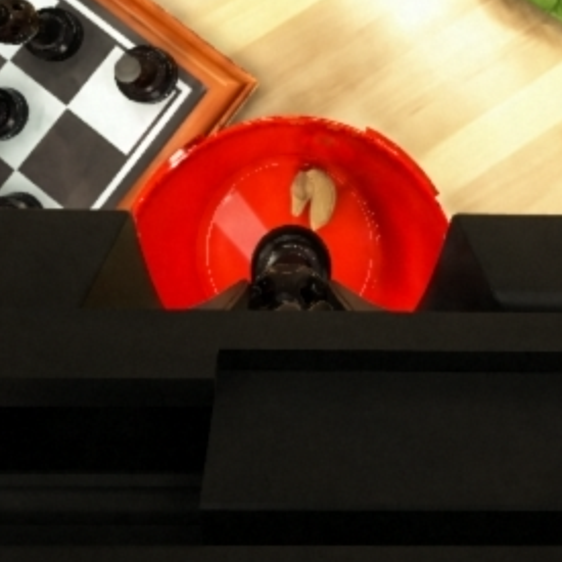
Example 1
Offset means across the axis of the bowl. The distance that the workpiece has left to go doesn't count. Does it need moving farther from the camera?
Yes.
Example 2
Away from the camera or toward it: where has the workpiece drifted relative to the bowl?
Toward it
